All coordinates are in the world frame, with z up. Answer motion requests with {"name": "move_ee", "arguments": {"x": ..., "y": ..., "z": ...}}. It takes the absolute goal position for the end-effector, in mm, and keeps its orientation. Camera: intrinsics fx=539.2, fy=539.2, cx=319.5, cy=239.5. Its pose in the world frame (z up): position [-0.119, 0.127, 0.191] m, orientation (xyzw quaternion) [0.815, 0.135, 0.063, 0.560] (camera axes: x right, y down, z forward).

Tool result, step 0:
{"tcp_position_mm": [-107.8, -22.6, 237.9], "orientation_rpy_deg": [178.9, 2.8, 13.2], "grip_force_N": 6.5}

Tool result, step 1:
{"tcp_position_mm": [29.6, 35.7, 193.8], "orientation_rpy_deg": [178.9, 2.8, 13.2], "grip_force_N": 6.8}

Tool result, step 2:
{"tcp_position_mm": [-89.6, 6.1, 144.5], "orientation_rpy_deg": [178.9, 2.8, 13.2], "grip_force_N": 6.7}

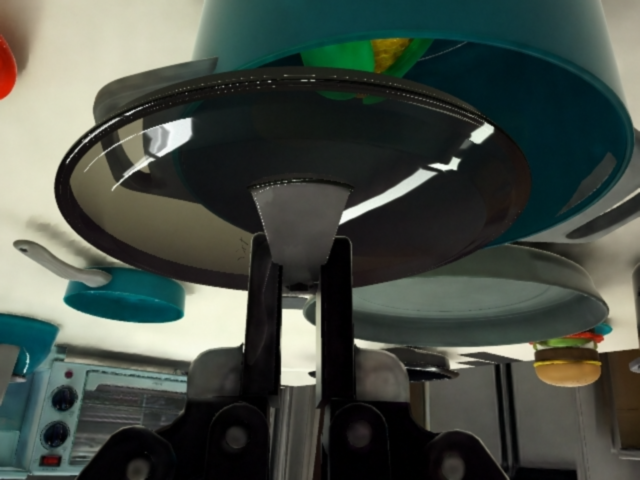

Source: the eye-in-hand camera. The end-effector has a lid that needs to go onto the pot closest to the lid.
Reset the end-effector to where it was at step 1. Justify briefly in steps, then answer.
Now at [-89.6, 6.1, 144.5]
Move by [119.2, 29.6, 49.3]
x: -89.6 + 119.2 = 29.6
y: 6.1 + 29.6 = 35.7
z: 144.5 + 49.3 = 193.8
Final answer: {"name": "move_ee", "arguments": {"x": 29.6, "y": 35.7, "z": 193.8}}
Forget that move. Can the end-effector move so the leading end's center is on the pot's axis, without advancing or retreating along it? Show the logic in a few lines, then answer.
Now at [-89.6, 6.1, 144.5]
Move by [23.2, 6.2, 0.0]
x: -89.6 + 23.2 = -66.4
y: 6.1 + 6.2 = 12.3
z: 144.5 + 0.0 = 144.5
Final answer: {"name": "move_ee", "arguments": {"x": -66.4, "y": 12.3, "z": 144.5}}
